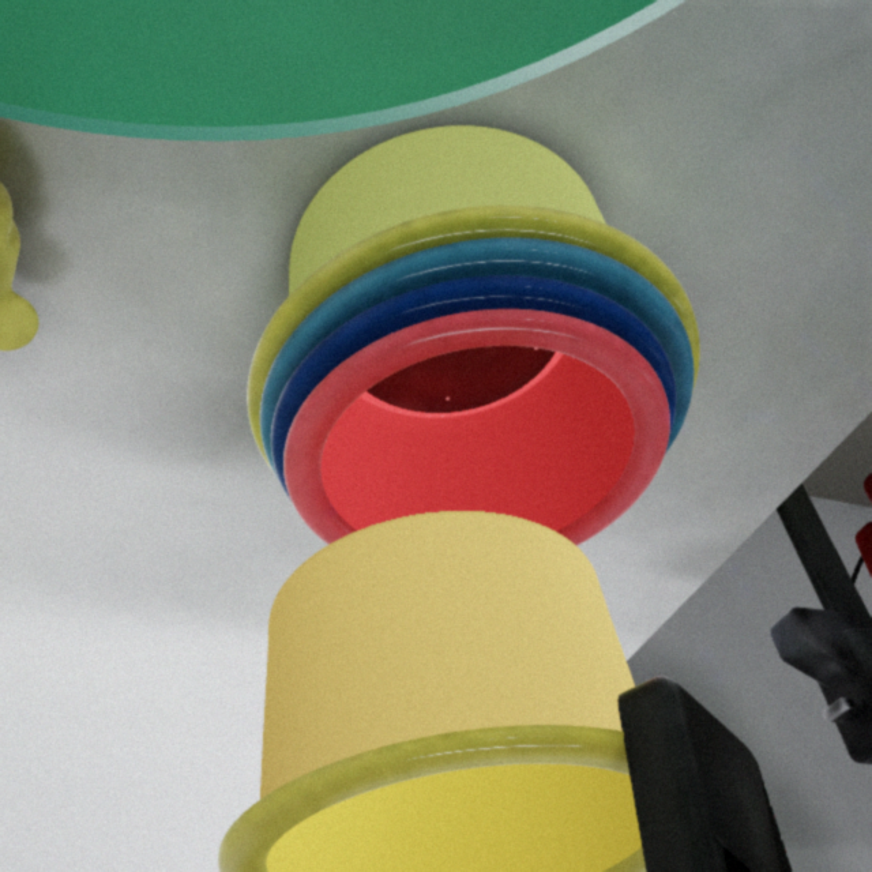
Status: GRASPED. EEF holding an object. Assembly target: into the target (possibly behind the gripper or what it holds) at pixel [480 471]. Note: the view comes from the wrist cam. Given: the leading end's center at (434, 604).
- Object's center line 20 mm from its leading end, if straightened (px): (450, 718)
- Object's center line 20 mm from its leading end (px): (450, 717)

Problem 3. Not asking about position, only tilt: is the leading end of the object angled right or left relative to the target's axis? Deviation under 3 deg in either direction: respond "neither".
neither

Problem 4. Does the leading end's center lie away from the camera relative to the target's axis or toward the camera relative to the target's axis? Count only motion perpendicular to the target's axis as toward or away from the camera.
Away
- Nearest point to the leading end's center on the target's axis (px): (503, 579)
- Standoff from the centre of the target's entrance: 23.1 mm
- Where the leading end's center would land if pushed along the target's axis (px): (418, 496)
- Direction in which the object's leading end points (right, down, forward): [-0.12, -0.71, 0.69]
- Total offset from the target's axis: 12.4 mm
